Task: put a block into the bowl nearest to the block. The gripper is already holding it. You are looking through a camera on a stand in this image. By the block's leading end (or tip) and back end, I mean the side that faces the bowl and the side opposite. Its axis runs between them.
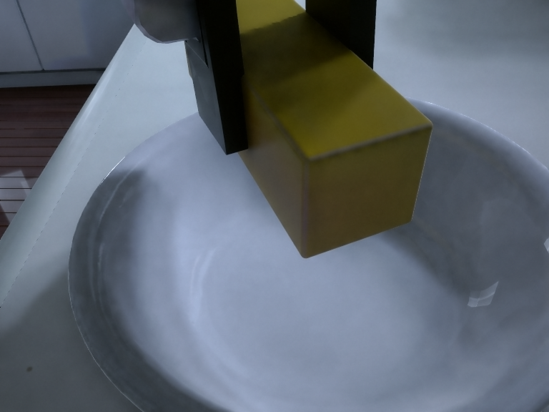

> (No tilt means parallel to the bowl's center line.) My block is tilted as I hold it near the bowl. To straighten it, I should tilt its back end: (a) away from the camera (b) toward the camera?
a
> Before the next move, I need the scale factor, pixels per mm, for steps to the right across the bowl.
3.6
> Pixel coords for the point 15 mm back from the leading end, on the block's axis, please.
(281, 87)
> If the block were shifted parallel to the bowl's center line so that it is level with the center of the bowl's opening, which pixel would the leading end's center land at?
(284, 193)
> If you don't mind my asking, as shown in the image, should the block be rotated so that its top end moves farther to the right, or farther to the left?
Its top end should move 2° farther to the left.
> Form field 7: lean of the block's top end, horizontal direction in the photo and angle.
Right, 2°
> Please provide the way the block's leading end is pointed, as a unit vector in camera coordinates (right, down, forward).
[0.02, 0.72, 0.70]
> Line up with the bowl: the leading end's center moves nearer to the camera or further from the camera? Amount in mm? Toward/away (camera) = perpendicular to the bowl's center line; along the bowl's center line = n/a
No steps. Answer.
7.4 mm nearer
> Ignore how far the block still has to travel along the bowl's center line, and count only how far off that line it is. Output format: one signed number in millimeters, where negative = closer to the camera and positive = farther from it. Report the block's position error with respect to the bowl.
7.4
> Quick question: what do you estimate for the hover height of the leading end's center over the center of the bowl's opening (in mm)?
19.5
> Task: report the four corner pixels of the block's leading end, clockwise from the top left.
(188, 75), (268, 57), (413, 223), (303, 262)
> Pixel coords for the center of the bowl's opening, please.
(324, 210)
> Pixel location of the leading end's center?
(281, 137)
